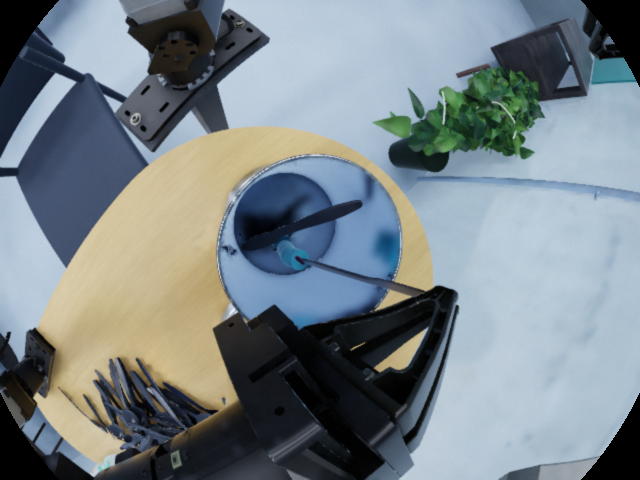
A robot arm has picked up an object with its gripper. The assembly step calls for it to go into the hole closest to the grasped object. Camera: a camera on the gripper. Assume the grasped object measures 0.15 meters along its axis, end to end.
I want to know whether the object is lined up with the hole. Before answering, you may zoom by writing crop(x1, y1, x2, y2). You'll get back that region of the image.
crop(260, 200, 360, 300)
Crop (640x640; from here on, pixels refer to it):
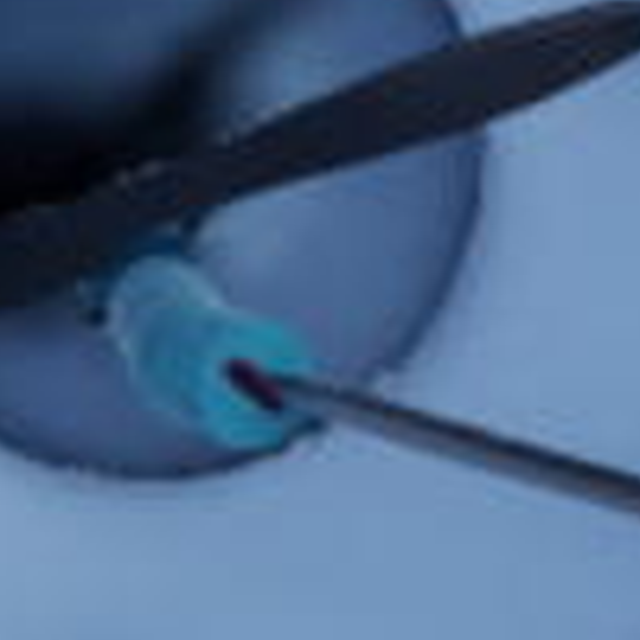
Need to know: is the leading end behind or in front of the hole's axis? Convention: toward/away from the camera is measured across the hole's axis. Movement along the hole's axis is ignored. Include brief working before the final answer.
Leading end at x=275, y=385, hole at x=257, y=385
Gap along the axis ≈ 0.7 mm
Pushed straight in, it lands at x=273, y=384
Its miss has a component of 14.6 px away from the viewer
Scale that way ≈ 5.6 px/mm
Offset = 14.6 / 5.6 = 2.6 mm
Answer: Behind
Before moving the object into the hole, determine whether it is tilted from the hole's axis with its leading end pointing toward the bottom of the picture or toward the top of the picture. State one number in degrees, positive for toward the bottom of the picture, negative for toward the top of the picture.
1
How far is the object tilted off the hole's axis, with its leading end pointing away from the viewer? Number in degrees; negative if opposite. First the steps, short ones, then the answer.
If it were straight, the object would be seen about 31° from end-on
It's seen about 32° from end-on
Its back end leans 32 - 31 = 1° away from the viewer, so its leading end points toward the viewer
Answer: -1
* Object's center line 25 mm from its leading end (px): x=365, y=413
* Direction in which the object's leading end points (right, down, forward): [-0.56, -0.09, 0.82]
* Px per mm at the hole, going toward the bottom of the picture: 6.5
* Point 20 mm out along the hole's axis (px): x=324, y=409
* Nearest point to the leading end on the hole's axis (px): x=259, y=386
